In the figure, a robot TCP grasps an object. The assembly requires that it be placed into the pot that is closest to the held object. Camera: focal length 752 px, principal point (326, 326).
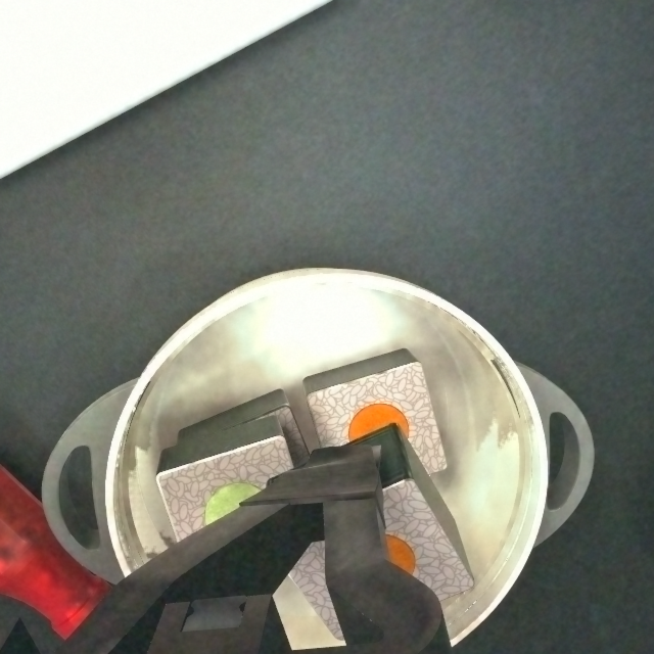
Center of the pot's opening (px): (334, 494)
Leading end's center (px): (361, 501)
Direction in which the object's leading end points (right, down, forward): [-0.06, -0.46, 0.89]
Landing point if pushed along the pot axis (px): (355, 485)

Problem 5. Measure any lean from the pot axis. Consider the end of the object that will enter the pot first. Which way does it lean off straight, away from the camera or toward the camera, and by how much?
Toward the camera, 14°

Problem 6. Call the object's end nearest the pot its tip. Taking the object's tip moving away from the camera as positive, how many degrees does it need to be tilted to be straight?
14°

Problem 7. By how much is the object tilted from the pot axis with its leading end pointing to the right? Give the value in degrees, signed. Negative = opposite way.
7

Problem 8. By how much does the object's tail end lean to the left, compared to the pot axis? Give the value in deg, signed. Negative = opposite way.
7

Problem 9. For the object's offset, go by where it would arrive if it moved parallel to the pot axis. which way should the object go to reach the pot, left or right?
left

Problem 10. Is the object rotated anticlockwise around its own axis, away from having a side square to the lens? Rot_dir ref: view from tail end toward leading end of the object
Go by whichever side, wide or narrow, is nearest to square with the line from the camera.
Yes
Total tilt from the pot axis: 16 degrees
